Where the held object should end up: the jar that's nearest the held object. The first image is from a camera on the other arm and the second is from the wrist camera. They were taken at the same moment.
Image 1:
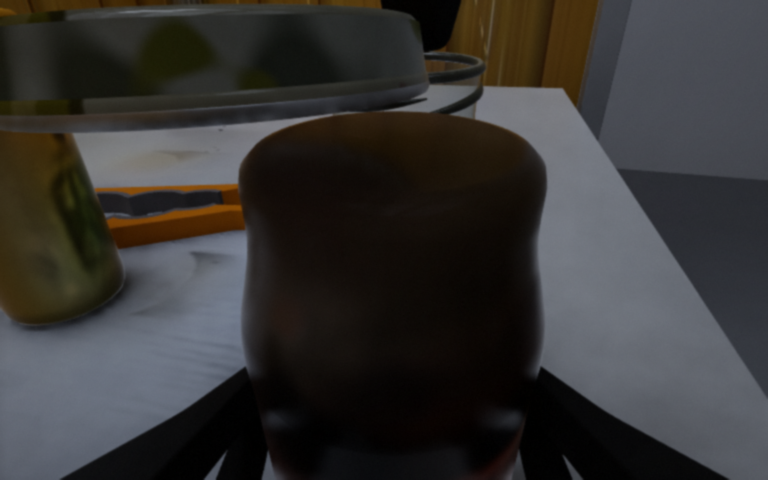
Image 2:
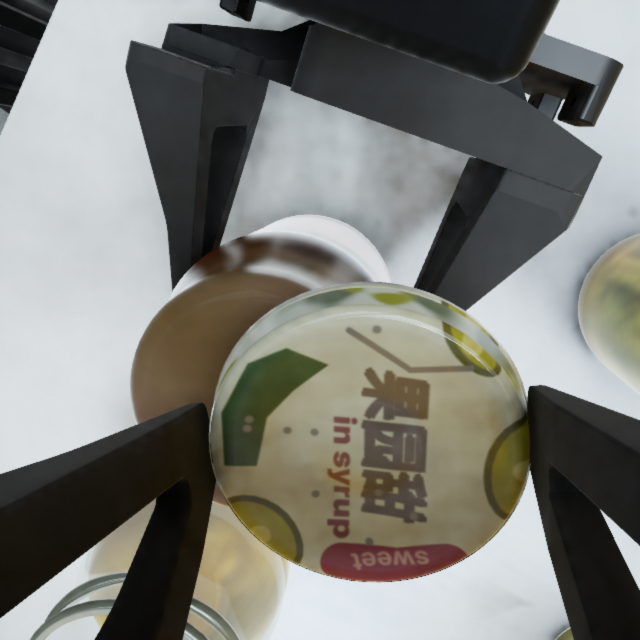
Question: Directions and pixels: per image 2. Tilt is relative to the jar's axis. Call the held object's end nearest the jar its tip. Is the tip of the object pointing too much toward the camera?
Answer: Yes
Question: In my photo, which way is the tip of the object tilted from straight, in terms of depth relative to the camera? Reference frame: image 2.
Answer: Toward the camera
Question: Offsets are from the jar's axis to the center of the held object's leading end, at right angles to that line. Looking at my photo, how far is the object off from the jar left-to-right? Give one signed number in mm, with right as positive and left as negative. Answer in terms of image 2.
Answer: +24.0 mm
